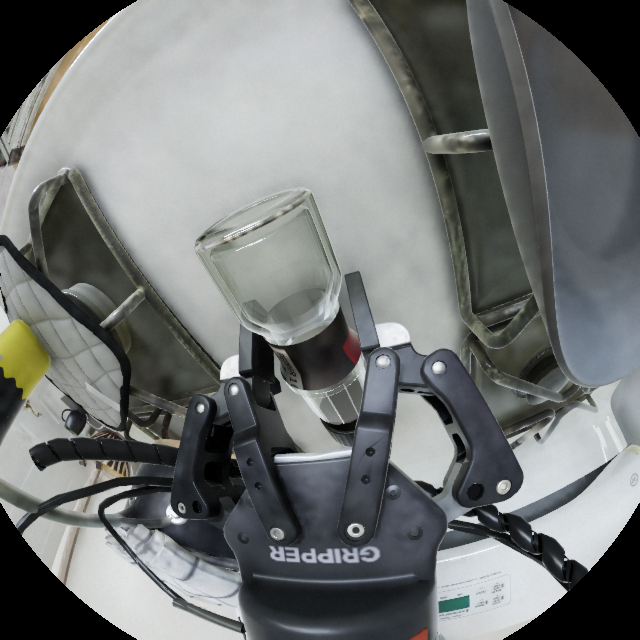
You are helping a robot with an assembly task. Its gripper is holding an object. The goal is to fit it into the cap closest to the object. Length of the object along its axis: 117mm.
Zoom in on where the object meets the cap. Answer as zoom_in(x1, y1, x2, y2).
zoom_in(200, 160, 540, 500)
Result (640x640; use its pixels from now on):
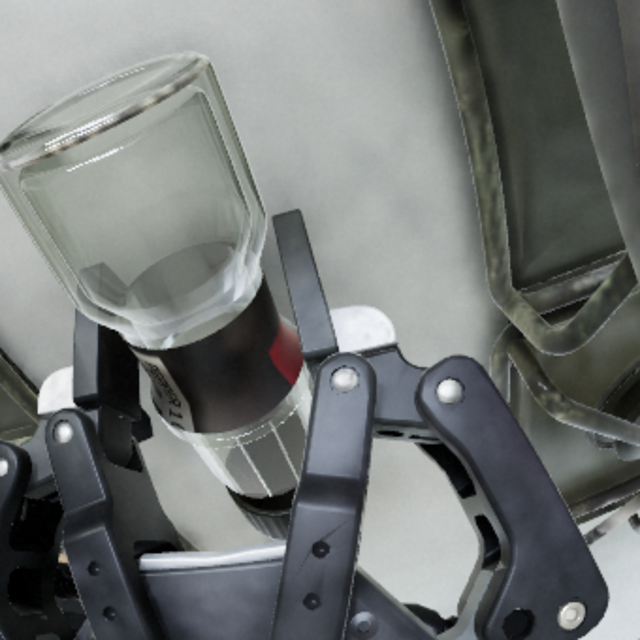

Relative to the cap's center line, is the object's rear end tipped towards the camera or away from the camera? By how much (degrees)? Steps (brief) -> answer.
If it were straight, the object would be seen about 38° from end-on
It's seen about 35° from end-on
Its rear end leans 38 - 35 = 3° towards the camera, so its leading end points away from the camera
=> Towards, 3°

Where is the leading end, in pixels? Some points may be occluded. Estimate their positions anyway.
(267, 448)

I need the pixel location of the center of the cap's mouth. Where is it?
(281, 461)

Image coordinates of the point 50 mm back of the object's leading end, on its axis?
(213, 345)

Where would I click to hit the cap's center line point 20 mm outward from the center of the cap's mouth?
(265, 428)

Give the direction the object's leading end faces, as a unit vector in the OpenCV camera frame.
[0.33, 0.73, 0.60]

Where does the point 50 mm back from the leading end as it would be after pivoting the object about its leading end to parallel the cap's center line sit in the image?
(212, 339)

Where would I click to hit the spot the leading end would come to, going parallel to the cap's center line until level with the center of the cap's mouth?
(277, 468)

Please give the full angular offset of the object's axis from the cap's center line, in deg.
3°
